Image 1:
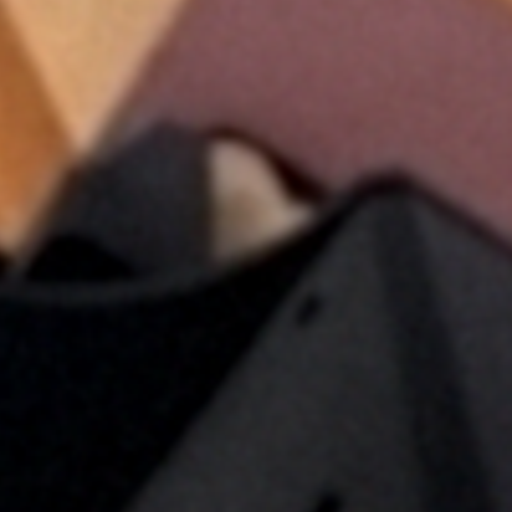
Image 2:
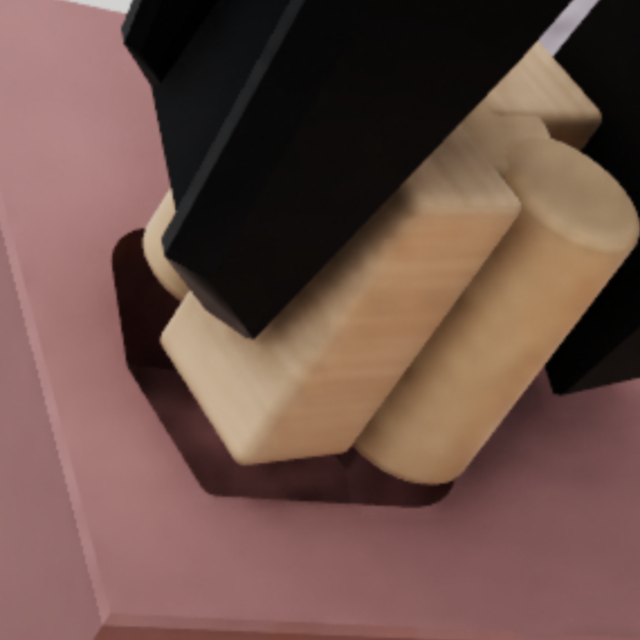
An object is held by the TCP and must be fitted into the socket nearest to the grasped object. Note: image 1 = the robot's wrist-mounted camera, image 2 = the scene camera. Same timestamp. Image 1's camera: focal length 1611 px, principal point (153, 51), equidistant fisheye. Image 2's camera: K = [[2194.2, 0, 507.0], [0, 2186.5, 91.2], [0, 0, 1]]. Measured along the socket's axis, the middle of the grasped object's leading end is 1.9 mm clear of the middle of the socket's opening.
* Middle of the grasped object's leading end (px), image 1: (236, 276)
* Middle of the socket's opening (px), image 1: (233, 268)
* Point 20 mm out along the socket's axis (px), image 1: (239, 313)
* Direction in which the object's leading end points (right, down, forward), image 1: [-0.03, -0.12, 0.99]
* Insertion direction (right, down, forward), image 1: [0.02, -0.11, 0.99]
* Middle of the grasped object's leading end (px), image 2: (308, 353)
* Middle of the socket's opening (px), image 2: (291, 365)
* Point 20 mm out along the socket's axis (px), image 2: (408, 182)
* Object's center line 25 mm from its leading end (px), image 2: (471, 119)
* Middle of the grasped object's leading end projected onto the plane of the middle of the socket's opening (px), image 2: (298, 370)
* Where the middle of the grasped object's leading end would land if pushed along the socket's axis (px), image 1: (235, 273)

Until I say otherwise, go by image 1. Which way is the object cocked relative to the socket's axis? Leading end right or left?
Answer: Left

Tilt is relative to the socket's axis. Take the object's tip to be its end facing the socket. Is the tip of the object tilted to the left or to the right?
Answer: The tip is tilted to the left.

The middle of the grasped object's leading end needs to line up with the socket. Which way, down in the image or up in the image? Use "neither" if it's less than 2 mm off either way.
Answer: neither
